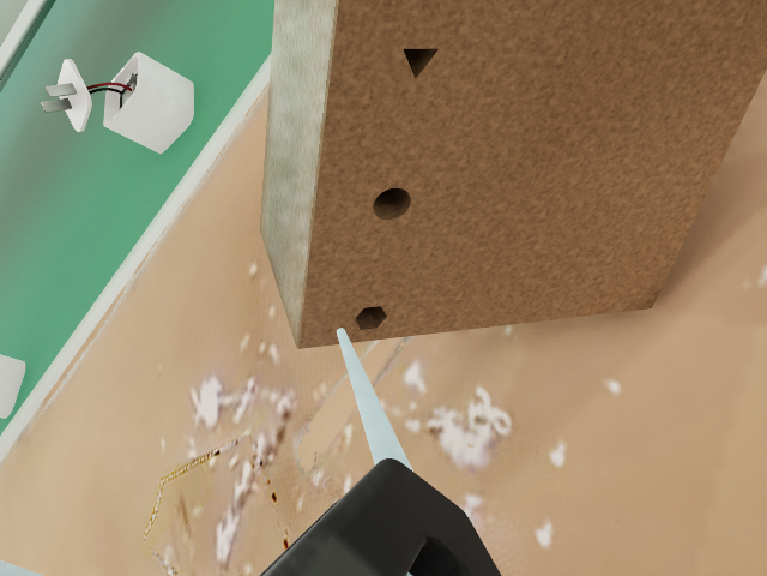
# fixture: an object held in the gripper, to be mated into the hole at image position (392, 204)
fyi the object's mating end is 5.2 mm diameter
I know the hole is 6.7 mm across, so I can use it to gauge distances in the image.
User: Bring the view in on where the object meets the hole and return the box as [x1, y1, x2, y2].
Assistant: [100, 160, 490, 550]
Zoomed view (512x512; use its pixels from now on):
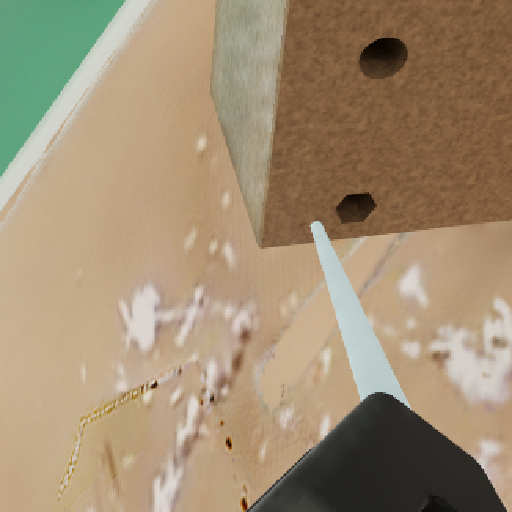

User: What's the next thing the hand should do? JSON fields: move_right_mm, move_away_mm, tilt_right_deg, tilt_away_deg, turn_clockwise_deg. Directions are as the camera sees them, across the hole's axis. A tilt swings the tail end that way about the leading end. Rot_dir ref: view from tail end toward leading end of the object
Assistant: {"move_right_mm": 16.2, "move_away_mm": -8.5, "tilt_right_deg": -1, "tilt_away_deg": 1, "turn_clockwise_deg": 0}
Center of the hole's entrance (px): [383, 58]
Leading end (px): [315, 225]
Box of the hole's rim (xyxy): [358, 37, 408, 79]
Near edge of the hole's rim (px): [376, 39]
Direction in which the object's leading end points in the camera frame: [-0.30, -0.65, 0.70]
